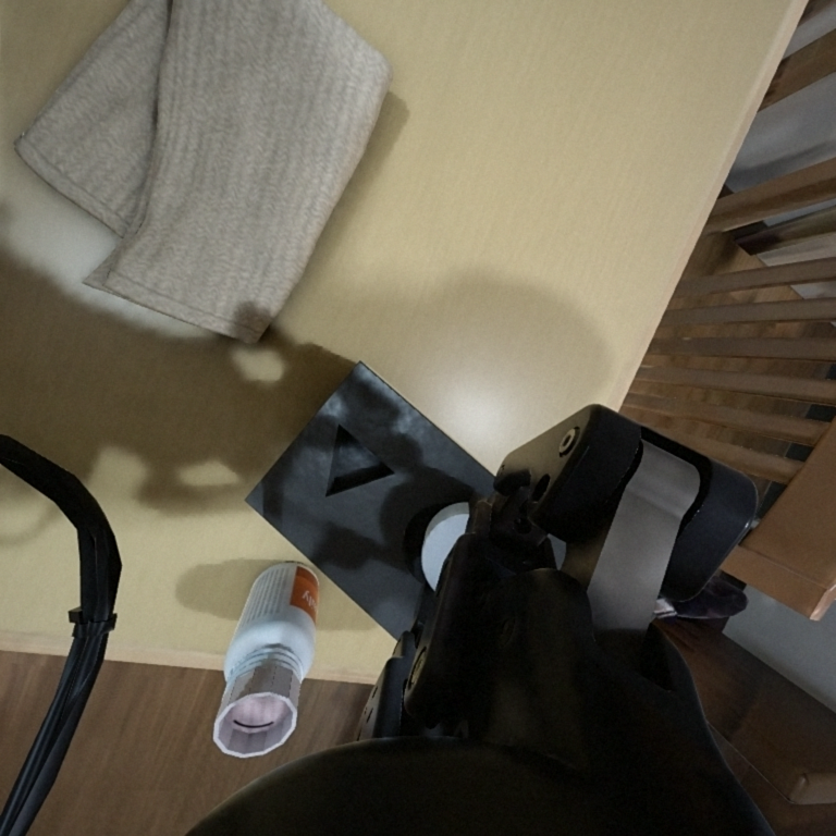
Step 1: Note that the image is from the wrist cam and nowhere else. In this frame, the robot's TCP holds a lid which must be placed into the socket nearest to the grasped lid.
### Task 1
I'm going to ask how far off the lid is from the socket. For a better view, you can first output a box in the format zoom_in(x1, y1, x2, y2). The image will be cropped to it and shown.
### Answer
zoom_in(360, 460, 620, 720)
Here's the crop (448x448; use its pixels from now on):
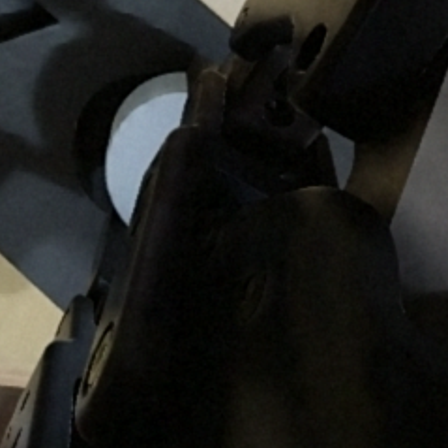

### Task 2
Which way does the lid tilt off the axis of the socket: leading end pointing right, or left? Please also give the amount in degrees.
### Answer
Right, 2°

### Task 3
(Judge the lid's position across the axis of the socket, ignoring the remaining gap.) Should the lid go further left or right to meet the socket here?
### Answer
left

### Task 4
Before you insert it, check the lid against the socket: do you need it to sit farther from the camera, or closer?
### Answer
Farther

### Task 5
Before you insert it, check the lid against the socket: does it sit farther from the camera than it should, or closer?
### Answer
Closer

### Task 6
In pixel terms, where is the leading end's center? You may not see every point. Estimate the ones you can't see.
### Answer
(184, 146)

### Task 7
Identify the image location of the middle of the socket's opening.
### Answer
(148, 150)

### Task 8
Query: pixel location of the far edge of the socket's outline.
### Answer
(156, 228)

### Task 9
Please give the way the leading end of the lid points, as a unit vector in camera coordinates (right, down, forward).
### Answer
[0.12, -0.02, 0.99]

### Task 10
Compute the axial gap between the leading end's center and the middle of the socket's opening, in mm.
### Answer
6.7 mm

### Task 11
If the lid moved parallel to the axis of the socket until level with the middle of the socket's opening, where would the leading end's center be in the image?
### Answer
(183, 137)

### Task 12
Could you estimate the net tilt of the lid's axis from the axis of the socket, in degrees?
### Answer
2°
